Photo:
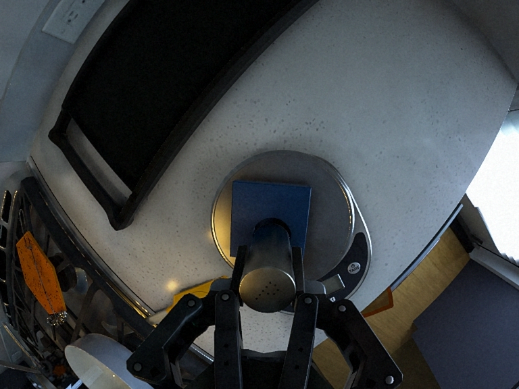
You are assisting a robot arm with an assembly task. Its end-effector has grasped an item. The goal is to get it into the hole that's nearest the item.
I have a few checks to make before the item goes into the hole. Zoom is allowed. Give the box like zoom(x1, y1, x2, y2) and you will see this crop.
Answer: zoom(200, 190, 330, 320)
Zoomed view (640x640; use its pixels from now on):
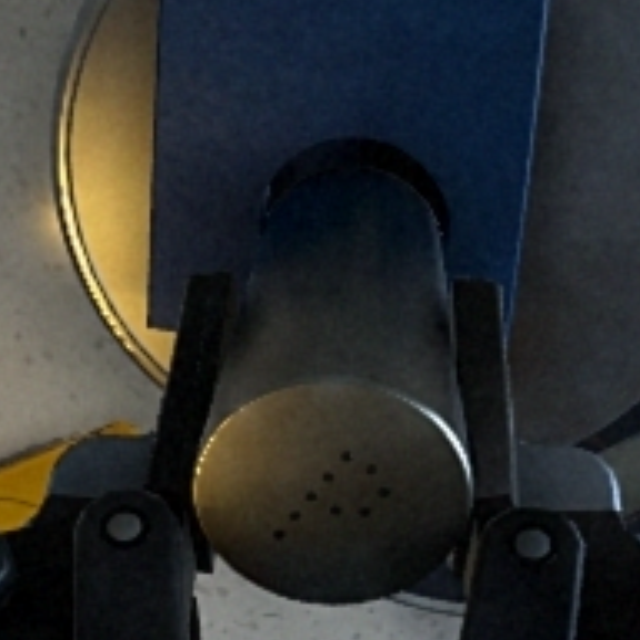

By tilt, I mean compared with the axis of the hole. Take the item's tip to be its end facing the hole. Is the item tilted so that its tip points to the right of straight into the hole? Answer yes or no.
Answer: no

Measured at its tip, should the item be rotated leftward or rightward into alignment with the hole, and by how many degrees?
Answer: Rightward, 3°

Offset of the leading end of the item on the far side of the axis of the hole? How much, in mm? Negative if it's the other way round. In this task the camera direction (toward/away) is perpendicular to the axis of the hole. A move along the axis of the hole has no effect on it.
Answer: 2

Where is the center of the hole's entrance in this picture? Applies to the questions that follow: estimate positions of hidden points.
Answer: (353, 229)

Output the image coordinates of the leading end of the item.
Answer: (351, 251)

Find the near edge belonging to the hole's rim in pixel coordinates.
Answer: (375, 140)

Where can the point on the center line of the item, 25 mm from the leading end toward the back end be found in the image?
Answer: (346, 306)

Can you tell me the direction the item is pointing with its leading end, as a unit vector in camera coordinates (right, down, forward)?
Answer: [0.07, -0.16, 0.98]

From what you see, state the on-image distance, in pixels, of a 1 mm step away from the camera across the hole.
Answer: 5.2

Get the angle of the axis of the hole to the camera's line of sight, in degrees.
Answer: 19

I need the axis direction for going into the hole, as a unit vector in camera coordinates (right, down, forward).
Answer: [0.13, -0.15, 0.98]

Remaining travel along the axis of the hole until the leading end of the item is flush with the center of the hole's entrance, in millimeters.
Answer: 4 mm

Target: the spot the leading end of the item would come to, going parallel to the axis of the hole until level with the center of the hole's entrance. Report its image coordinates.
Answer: (353, 242)

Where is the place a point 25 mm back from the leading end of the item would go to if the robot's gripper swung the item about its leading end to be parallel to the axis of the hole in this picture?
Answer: (337, 304)
